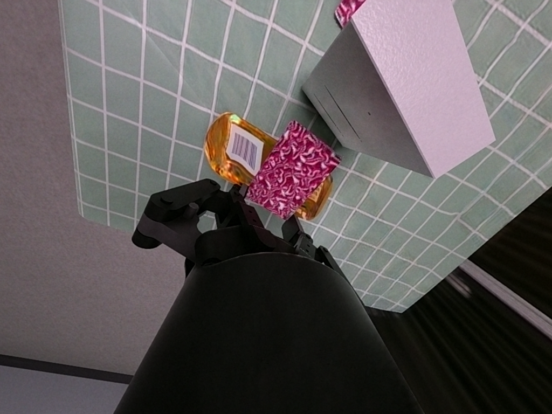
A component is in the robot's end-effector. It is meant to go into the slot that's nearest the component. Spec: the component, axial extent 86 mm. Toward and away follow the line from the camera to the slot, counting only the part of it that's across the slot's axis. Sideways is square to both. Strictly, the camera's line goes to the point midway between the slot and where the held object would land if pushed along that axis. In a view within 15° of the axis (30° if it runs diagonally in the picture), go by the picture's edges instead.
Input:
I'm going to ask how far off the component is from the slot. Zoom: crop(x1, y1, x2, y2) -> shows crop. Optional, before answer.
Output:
crop(180, 10, 390, 220)
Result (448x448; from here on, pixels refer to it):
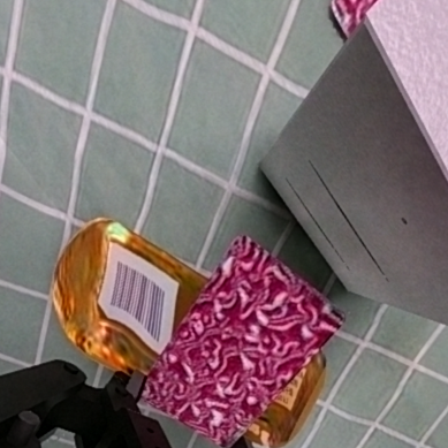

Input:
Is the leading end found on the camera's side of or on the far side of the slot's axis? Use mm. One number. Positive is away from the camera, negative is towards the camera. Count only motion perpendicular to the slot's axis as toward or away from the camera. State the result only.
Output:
-1.9

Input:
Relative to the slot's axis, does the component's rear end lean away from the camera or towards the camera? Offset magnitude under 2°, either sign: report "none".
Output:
Away

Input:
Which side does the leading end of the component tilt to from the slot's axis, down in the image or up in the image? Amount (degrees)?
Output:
11° up
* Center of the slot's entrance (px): [351, 225]
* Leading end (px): [297, 275]
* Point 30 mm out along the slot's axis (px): [287, 283]
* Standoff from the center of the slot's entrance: 25.7 mm
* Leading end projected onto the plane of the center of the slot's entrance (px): [352, 225]
